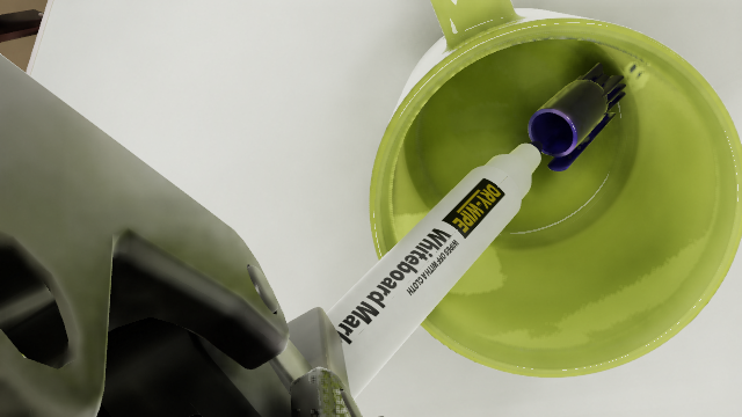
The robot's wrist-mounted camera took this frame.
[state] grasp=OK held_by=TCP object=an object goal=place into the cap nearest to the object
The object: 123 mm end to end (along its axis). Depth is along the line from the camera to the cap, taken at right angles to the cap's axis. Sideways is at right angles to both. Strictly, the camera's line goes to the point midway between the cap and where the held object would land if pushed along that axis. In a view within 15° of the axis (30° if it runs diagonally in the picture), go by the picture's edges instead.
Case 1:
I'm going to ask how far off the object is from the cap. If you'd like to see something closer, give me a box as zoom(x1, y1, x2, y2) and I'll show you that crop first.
zoom(480, 50, 660, 230)
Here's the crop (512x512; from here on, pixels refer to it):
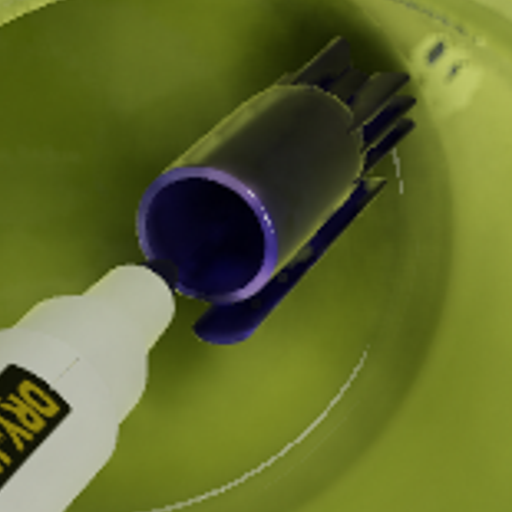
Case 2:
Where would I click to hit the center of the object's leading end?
(169, 265)
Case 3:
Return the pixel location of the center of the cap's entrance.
(204, 236)
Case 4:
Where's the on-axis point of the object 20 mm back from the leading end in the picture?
(78, 362)
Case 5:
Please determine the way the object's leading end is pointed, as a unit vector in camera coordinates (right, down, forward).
[0.55, -0.48, 0.68]
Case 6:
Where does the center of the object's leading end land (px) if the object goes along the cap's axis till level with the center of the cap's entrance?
(251, 189)
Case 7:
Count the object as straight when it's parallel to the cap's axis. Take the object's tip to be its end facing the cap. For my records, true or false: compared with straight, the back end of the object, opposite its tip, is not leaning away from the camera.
True
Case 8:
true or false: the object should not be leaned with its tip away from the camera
true
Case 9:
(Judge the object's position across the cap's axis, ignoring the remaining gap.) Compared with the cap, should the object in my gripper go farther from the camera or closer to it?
It should go farther from the camera.
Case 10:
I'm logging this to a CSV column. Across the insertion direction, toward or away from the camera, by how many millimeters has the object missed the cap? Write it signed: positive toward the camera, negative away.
8
